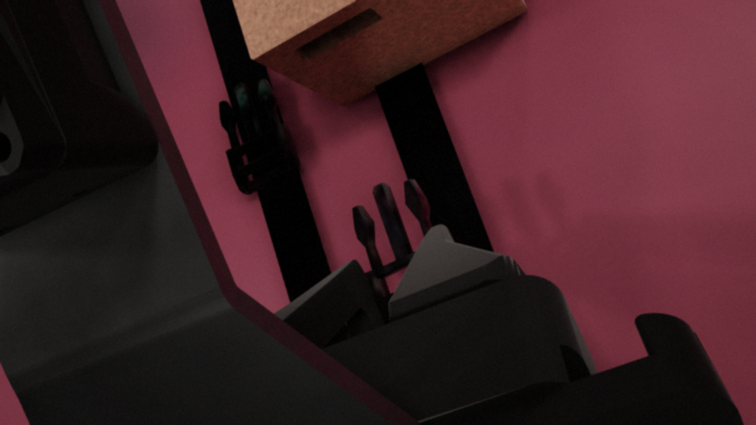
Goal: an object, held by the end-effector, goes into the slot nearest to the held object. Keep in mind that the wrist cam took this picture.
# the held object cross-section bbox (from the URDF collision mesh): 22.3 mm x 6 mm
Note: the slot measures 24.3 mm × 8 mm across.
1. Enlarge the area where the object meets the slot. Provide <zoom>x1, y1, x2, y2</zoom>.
<zoom>120, 0, 480, 360</zoom>
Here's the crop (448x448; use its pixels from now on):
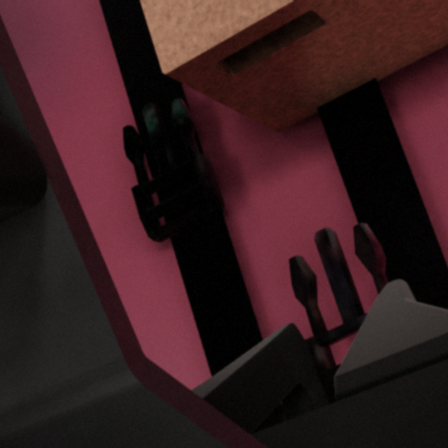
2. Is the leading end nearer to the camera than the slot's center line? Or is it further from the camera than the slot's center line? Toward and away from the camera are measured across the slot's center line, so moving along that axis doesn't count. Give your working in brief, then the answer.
Leading end at [323, 230], slot at [270, 43]
Gap along the axis ≈ 39.7 mm
Pushed straight in, it lands at [267, 68]
Its miss has a component of 21.8 px further from the camera
Scale that way ≈ 2.21 px/mm
Offset = 21.8 / 2.21 = 9.9 mm
Final answer: Further
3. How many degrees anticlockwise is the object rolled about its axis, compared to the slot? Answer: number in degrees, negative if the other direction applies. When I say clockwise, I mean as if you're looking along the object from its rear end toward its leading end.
5
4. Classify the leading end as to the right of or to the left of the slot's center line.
Left
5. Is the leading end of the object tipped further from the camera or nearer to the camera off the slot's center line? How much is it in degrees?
1° further
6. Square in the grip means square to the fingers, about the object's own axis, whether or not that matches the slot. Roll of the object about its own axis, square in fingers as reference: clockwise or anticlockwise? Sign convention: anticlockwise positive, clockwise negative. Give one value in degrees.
11
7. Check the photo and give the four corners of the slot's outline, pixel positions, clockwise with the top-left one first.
[213, 64], [311, 9], [327, 22], [232, 75]
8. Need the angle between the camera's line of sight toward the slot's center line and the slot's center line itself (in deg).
62
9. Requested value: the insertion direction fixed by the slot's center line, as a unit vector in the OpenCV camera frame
[-0.31, -0.92, 0.25]
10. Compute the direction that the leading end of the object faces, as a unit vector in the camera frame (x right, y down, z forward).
[-0.32, -0.91, 0.26]
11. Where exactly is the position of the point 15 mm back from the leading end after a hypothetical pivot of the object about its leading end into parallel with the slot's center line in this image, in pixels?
[346, 296]
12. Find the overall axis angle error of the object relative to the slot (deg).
1
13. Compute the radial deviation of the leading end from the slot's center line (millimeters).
10.1
